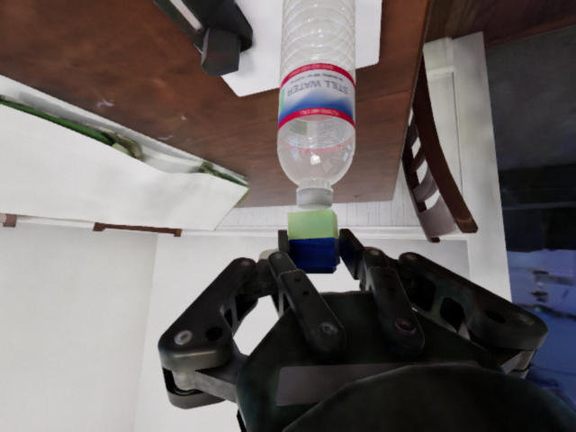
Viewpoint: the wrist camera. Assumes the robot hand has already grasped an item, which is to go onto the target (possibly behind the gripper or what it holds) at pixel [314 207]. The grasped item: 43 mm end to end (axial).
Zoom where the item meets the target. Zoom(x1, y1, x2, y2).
zoom(270, 190, 370, 290)
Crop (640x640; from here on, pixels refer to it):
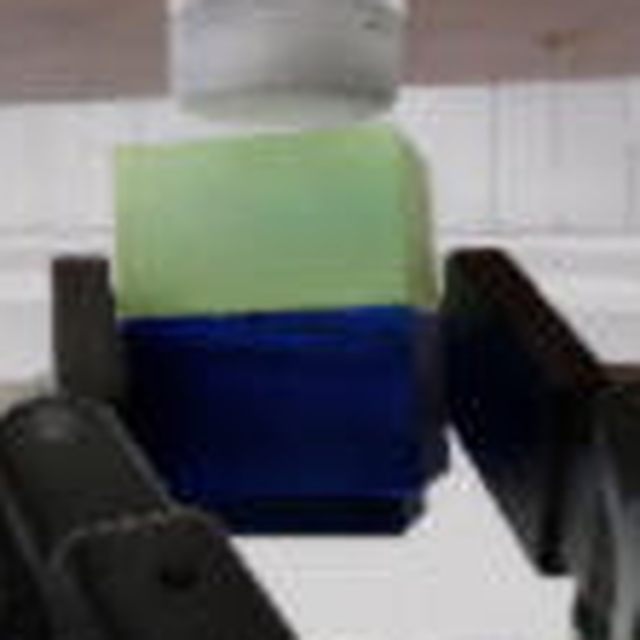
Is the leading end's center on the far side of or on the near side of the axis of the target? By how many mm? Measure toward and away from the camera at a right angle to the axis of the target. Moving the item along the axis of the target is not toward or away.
Unclear from this view: somewhere between 9.0 mm to the near side and 7.0 mm to the far side. A closer look or another angle would help.
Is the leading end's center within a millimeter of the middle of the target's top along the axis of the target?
no
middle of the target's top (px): (283, 111)
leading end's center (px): (279, 154)
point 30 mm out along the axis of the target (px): (278, 356)
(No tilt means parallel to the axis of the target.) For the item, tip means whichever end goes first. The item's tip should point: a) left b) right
b
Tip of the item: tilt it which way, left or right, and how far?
4.2° to the right
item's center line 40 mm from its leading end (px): (298, 497)
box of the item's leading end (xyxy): [110, 120, 429, 181]
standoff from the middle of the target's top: 6.2 mm
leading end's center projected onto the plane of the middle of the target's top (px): (280, 103)
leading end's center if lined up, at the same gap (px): (282, 160)
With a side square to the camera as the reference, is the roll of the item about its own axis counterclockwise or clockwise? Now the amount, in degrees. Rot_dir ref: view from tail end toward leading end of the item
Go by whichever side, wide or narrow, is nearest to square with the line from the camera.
counterclockwise, 11.6°
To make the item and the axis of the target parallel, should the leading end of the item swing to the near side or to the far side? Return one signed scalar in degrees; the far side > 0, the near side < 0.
0.0
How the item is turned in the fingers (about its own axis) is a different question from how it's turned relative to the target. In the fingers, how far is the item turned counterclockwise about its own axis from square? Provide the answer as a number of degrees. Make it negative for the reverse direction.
+22.1
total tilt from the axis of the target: 4.2°
